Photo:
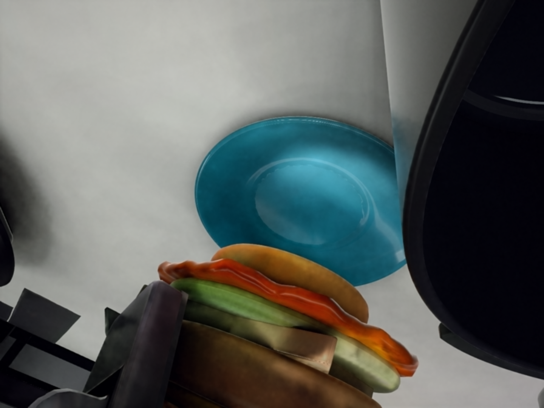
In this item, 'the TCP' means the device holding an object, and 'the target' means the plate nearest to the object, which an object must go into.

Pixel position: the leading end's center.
(290, 280)

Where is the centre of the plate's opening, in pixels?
(305, 222)

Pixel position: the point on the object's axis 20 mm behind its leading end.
(269, 341)

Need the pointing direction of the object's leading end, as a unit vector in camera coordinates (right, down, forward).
[0.35, -0.81, 0.48]

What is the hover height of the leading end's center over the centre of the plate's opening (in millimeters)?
39.4

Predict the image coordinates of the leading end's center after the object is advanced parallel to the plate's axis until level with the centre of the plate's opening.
(307, 200)

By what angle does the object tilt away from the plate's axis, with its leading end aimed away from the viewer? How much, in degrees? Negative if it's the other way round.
-15

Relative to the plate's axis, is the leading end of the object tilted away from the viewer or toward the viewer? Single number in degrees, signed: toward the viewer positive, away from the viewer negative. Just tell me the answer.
15

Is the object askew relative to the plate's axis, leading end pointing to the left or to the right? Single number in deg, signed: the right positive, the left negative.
7

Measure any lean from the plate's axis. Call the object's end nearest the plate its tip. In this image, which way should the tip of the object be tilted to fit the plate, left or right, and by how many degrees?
Left, 7 degrees

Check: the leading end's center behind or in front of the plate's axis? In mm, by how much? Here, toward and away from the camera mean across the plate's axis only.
13.3 mm in front

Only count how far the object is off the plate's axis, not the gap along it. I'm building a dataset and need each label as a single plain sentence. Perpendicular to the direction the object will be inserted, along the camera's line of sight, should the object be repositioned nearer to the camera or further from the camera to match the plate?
It should be repositioned further from the camera.
